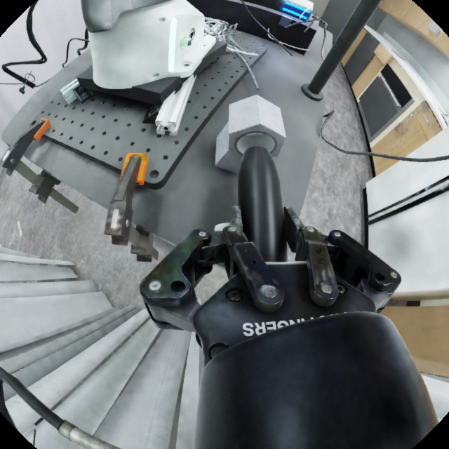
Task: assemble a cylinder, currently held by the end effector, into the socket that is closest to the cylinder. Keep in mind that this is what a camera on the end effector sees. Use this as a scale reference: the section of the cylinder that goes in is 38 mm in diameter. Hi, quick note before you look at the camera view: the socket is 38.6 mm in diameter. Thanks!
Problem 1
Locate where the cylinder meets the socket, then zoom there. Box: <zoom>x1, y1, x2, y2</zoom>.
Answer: <zoom>160, 110, 350, 300</zoom>
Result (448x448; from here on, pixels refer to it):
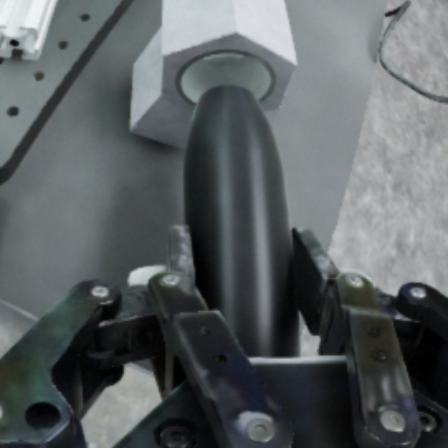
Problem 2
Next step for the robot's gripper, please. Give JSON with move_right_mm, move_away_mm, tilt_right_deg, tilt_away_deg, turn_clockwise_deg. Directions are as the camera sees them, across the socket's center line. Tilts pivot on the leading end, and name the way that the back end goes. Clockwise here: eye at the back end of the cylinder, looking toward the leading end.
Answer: {"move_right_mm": 0.2, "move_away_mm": 0.4, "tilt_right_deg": -1, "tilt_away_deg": 1, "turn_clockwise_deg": 0}
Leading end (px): (226, 101)
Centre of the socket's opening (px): (225, 83)
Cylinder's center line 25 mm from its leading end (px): (231, 150)
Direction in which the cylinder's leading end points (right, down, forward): [0.00, -0.95, 0.31]
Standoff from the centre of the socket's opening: 10.1 mm
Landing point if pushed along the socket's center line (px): (225, 82)
